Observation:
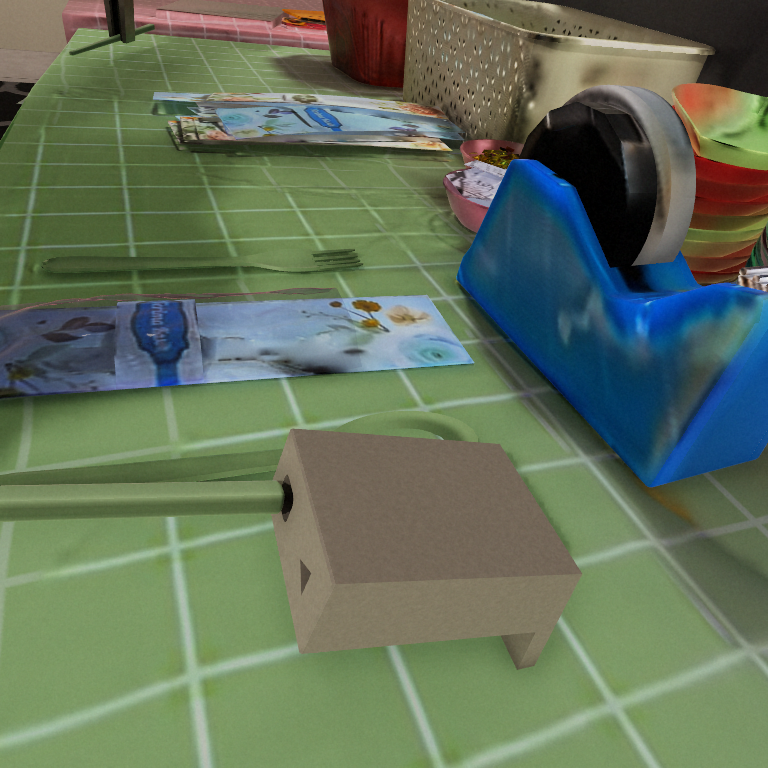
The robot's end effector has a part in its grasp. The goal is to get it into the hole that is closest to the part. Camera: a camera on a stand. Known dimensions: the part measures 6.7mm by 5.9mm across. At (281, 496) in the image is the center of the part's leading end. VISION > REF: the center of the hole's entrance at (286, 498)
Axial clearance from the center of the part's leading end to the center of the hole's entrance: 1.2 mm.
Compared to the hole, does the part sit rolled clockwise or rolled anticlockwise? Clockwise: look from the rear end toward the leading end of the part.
Anticlockwise

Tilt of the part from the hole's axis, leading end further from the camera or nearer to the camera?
Nearer

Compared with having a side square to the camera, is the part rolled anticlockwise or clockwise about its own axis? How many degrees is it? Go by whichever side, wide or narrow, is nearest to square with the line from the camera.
34° clockwise

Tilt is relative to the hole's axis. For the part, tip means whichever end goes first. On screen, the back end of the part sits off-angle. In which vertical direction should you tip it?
Up
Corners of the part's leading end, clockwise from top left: (280, 477), (286, 494), (282, 516), (276, 499)
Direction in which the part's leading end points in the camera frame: [0.91, 0.05, 0.41]
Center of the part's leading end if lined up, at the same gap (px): (280, 498)
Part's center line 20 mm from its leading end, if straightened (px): (191, 494)
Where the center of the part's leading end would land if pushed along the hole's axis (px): (286, 496)
